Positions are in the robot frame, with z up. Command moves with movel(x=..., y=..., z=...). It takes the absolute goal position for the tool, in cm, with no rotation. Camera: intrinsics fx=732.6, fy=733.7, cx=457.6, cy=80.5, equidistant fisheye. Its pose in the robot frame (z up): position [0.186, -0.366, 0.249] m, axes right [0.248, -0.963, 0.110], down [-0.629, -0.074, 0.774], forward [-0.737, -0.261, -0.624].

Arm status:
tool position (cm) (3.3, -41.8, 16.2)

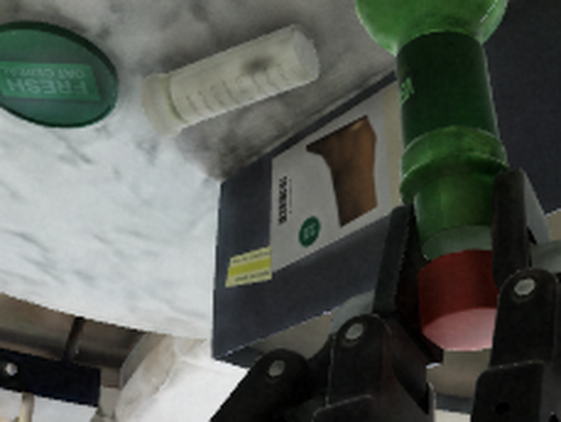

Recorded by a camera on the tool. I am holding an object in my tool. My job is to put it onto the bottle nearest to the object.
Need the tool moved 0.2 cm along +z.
movel(x=3.3, y=-41.8, z=16.4)
